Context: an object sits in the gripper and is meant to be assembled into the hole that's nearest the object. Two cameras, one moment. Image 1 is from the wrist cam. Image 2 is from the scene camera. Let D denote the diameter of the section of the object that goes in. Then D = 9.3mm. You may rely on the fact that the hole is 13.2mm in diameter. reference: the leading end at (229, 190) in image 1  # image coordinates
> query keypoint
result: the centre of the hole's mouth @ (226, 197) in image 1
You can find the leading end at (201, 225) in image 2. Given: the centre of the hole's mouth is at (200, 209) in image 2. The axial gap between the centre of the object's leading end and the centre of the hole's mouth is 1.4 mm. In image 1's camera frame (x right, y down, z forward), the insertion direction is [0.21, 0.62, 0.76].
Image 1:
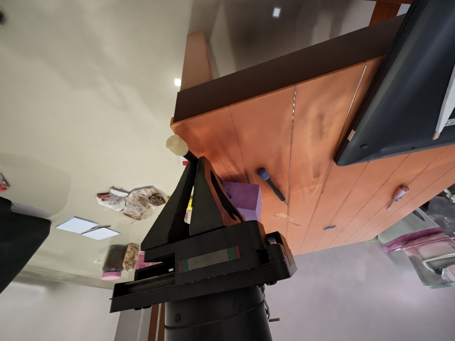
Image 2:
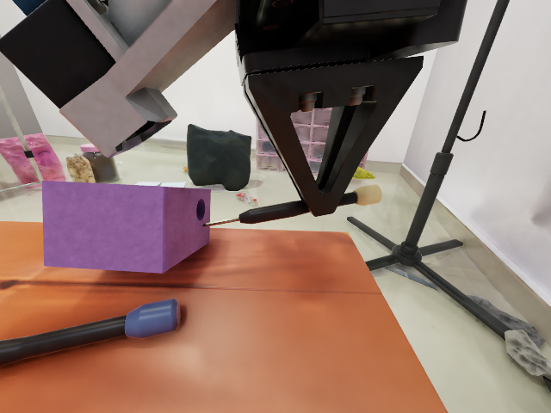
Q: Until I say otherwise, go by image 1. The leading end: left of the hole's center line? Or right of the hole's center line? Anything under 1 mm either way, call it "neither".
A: right

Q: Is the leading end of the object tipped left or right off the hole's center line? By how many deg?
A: 14° right

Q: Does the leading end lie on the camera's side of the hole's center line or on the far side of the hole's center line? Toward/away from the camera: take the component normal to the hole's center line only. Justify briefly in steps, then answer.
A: Image 1: leading end at (229, 190), hole at (226, 197)
Image 2: leading end at (201, 225), hole at (200, 209)
Let g be the gap along the axis, d the offset away from image 1's camera, and s the offset to the right in image 1
s ≈ 6.6 mm
In image 1 it looks 6.3 mm out along the axis: 0.53 g + 0.85 d - 0.02 s = 6.3
In image 2 it looks 1.0 mm out along the axis: 0.93 g + 0.23 d - 0.28 s = 1.0
Solving: g = 1.4 mm, d = 6.7 mm
Answer: far side

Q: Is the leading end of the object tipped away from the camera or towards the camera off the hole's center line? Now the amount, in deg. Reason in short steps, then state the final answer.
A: Leading end at (229, 190)
50 mm back along its center line: (210, 174)
If it were straight, that would be at (219, 165)
The difference has a component of 3.4 px towards the camera
At about 0.7 px/mm, that's 3.4 / 0.7 = 4.9 mm
Its tail end leans asin(4.9 / 50) = 6° that way, so its leading end points away from the camera
Answer: 6° away
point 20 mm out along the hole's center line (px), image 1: (223, 188)
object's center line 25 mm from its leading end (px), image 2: (243, 218)
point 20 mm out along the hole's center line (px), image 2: (234, 211)
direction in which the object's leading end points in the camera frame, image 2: [-0.98, 0.18, -0.10]
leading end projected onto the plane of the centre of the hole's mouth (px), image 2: (199, 225)
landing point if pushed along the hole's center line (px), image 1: (229, 191)

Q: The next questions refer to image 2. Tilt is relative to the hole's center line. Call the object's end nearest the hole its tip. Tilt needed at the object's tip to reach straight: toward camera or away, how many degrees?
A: Away, 7°

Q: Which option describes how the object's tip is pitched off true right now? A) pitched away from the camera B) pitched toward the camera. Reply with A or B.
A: B

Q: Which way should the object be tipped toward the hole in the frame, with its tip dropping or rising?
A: rising

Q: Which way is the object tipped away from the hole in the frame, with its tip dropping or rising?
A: dropping
